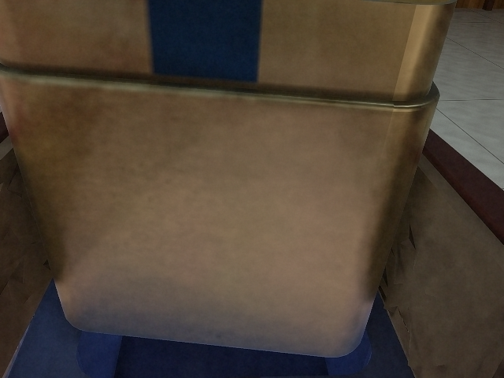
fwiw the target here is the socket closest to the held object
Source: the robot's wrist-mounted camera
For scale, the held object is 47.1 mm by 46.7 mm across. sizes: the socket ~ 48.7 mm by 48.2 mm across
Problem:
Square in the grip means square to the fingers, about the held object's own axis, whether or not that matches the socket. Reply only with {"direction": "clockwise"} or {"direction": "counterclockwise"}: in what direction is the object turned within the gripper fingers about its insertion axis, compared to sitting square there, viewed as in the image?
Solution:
{"direction": "clockwise"}
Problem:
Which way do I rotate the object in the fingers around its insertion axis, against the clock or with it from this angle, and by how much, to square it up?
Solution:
Against the clock, 7.5°
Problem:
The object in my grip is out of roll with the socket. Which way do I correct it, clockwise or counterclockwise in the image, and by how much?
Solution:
Counterclockwise, by 8.5°.
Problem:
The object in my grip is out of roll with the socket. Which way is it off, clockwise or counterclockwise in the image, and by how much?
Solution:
Clockwise, by 8.5°.
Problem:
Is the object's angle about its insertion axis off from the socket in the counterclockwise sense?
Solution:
No.
